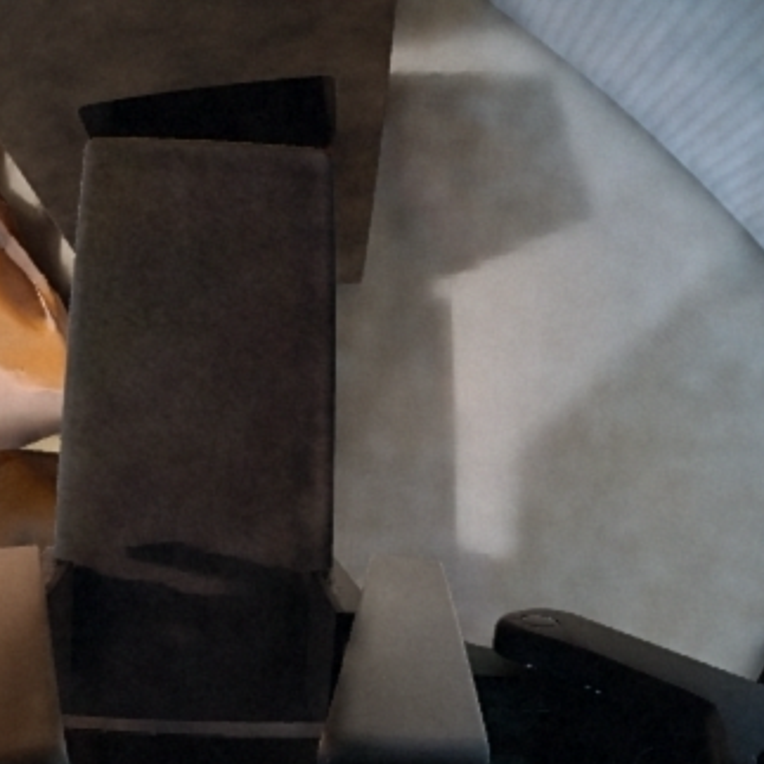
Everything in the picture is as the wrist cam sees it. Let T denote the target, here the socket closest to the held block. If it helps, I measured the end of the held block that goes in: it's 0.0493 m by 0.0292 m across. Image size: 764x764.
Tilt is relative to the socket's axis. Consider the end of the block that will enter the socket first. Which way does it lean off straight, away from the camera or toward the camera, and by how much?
Toward the camera, 6°
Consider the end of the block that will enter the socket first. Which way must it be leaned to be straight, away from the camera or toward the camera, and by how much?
Away from the camera, 6°
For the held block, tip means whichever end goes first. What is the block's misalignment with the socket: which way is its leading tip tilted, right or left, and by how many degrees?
Right, 5 degrees
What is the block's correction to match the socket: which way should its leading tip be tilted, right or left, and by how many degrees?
Left, 5 degrees
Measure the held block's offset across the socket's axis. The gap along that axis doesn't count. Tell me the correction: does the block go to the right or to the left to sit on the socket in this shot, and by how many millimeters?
To the right, 2 millimeters
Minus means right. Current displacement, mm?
2 mm
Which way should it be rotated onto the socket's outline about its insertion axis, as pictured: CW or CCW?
CCW
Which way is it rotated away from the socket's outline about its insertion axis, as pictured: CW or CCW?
CW
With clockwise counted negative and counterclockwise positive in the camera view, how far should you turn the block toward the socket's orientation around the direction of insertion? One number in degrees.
+9°
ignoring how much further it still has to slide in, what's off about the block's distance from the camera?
it's too far
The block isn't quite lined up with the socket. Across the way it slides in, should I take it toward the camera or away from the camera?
toward
